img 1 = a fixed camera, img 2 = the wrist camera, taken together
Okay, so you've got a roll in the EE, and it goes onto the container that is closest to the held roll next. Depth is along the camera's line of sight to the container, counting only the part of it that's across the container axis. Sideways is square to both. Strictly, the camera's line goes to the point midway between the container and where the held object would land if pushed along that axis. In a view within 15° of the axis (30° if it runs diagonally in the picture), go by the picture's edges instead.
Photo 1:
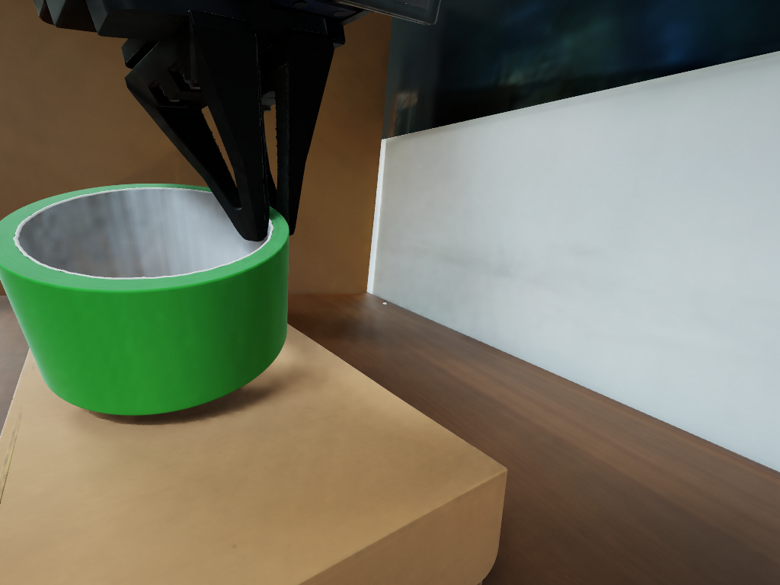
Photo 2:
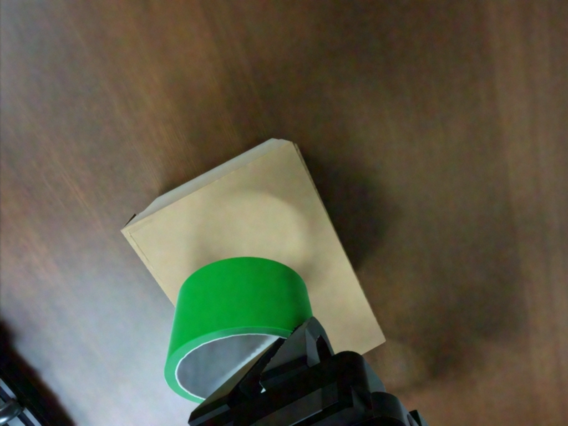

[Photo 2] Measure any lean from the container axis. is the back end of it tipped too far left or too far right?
left
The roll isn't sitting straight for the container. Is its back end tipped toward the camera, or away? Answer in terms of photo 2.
Away
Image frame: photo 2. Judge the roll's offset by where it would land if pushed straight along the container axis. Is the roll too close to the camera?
Yes.
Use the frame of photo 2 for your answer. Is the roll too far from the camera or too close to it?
Too close to the camera, by 10.5 mm.
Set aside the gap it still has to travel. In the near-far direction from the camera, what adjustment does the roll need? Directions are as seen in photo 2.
Move it farther from the camera.
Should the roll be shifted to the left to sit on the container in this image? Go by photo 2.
No
